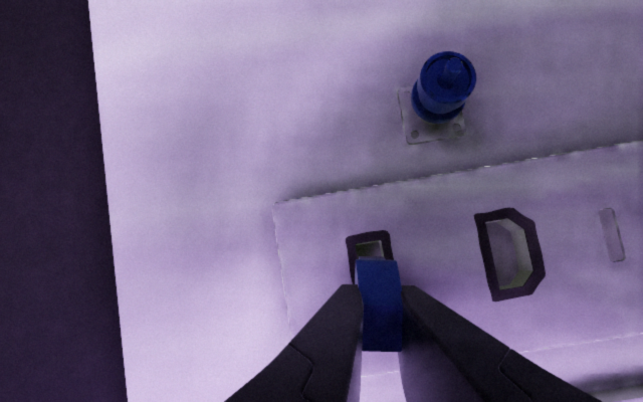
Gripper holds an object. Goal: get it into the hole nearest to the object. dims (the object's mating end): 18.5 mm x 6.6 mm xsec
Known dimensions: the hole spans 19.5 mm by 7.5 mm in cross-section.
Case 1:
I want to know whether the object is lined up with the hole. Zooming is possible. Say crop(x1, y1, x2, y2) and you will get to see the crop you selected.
crop(260, 180, 450, 370)
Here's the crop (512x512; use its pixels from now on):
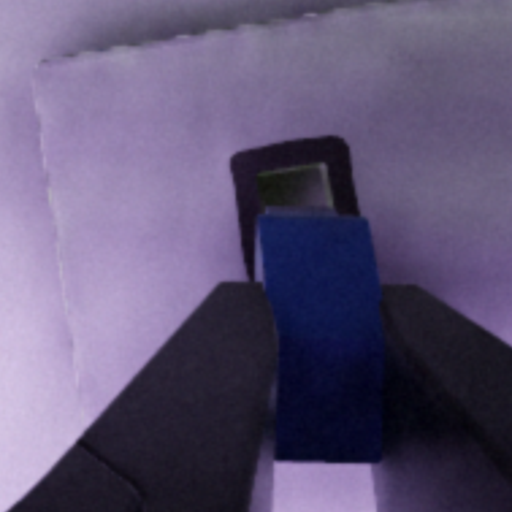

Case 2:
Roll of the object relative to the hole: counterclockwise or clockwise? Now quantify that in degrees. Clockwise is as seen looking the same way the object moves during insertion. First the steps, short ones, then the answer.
Across its leading end, its midline runs from [263, 300] to [332, 302]
Matched to the hole, that would run from [264, 307] to [332, 296]
So it's rolled about 11° clockwise
Answer: 11° clockwise

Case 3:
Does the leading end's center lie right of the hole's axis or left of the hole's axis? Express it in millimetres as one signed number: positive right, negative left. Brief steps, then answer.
Leading end at [298, 301], hole at [307, 262]
Gap along the axis ≈ 5.3 mm
Pushed straight in, it lands at [296, 298]
Its miss has a component of 11.9 px left
Scale that way ≈ 10.03 px/mm
Offset = 11.9 / 10.03 = 1.2 mm
Answer: -1.2

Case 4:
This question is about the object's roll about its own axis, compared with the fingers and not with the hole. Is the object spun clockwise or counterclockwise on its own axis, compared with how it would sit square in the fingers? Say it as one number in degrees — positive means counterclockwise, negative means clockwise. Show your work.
Across its leading end, its midline runs from [263, 300] to [332, 302]
Square in the fingers, that would run from [263, 301] to [332, 302]
So it's rolled about 0°
Answer: 0

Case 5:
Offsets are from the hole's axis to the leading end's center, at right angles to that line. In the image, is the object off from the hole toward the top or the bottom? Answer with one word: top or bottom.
bottom

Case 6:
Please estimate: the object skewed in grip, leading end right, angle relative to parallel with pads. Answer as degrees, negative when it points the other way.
0

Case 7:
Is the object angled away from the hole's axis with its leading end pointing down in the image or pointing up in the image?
Up

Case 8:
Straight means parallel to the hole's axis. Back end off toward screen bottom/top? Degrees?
Toward screen bottom, 14°
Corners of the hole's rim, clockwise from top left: [254, 172], [326, 160], [361, 354], [287, 366]
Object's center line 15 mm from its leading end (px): [314, 353]
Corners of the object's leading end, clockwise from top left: [266, 206], [335, 207], [329, 395], [261, 394]
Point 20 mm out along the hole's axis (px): [318, 268]
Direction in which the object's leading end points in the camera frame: [0.01, -0.10, 0.99]
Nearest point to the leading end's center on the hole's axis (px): [310, 263]
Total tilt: 14°
